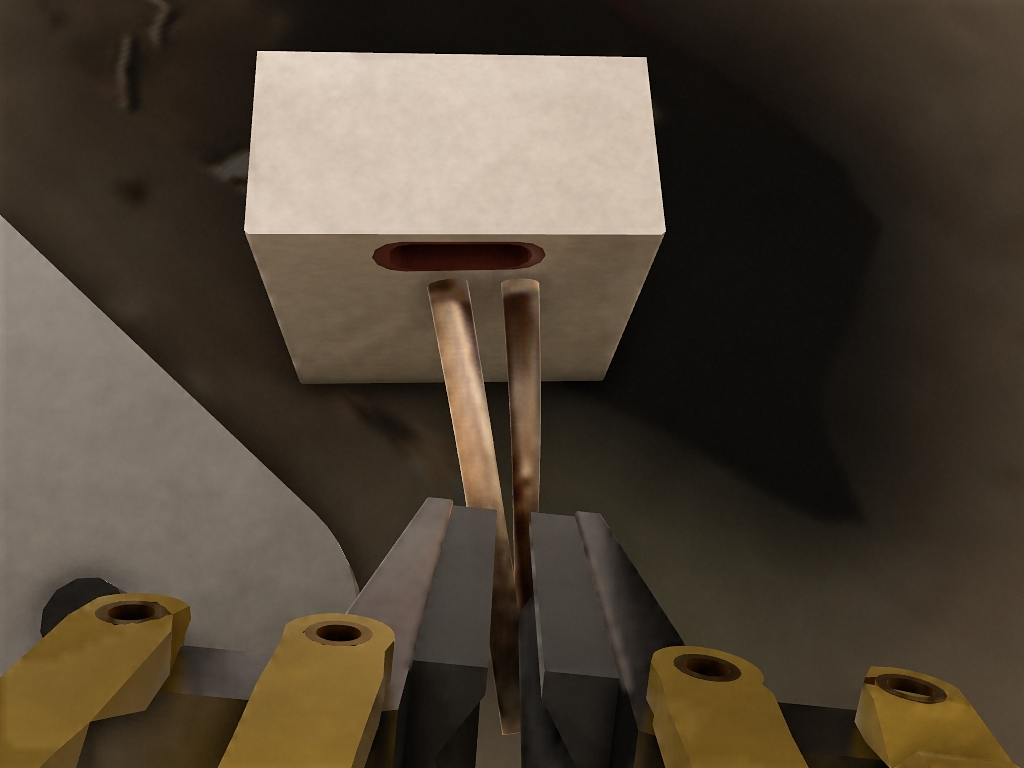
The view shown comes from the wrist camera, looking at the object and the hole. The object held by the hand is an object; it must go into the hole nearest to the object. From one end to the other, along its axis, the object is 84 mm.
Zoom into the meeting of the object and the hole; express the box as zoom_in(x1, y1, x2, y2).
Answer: zoom_in(350, 100, 910, 660)
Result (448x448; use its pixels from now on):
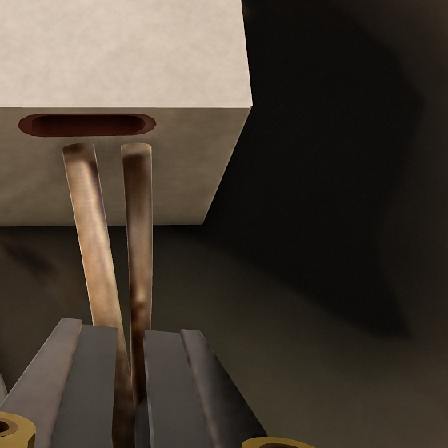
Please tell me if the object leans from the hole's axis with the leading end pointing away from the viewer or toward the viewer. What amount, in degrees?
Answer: 2° away
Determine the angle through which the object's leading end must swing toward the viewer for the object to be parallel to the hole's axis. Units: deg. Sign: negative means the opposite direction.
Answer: 2
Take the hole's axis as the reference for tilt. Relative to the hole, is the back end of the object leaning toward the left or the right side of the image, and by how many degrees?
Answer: Toward the right side, 4 degrees
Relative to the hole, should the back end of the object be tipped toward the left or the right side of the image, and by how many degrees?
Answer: Toward the left side, 4 degrees
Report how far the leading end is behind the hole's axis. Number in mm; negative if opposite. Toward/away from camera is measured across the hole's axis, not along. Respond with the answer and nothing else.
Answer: 6.9
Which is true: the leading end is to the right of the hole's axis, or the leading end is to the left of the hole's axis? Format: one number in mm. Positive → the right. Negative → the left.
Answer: 4.5
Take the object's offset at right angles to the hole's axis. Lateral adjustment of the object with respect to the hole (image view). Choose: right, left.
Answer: Left
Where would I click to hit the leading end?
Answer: (106, 144)
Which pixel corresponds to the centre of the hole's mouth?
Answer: (87, 125)
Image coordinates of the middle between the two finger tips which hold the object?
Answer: (126, 377)
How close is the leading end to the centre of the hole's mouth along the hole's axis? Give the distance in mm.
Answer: 1.6 mm
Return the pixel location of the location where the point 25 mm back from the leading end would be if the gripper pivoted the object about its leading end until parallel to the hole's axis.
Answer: (109, 239)
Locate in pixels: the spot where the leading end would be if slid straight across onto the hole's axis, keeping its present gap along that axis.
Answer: (87, 131)
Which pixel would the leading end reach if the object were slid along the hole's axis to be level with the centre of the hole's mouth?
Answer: (106, 138)
